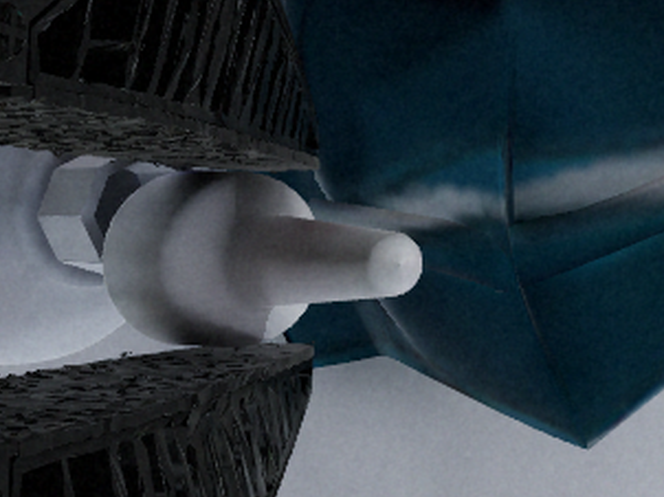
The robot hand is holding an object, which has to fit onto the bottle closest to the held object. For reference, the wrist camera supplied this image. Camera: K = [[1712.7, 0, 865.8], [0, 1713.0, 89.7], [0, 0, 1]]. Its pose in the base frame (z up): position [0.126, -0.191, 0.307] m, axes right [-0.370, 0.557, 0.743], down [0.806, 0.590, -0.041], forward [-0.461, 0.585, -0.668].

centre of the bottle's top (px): [146, 211]
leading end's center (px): [183, 257]
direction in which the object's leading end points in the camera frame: [-0.75, 0.05, 0.66]
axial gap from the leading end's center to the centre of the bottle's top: 0.4 cm
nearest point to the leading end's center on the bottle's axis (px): [161, 212]
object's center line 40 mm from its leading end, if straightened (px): [381, 267]
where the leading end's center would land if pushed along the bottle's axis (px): [168, 256]

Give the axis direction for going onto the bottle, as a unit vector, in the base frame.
[0.00, 0.00, -1.00]

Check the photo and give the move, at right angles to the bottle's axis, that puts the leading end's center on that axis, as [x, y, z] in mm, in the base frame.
[-2.7, -5.1, 0.0]

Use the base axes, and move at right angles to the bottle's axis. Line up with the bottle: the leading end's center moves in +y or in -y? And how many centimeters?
-y, 0.5 cm

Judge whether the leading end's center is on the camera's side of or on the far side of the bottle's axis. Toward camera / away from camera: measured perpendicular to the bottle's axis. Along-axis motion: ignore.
far side

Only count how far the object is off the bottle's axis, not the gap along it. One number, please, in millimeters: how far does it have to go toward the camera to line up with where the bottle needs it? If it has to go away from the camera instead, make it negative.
+3 mm

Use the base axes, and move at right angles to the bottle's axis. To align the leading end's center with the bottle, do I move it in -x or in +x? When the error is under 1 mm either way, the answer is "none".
-x

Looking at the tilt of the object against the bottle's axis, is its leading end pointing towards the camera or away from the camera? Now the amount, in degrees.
towards, 1°

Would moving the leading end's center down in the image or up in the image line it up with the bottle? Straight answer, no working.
up

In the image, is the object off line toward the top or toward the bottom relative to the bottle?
Toward the bottom
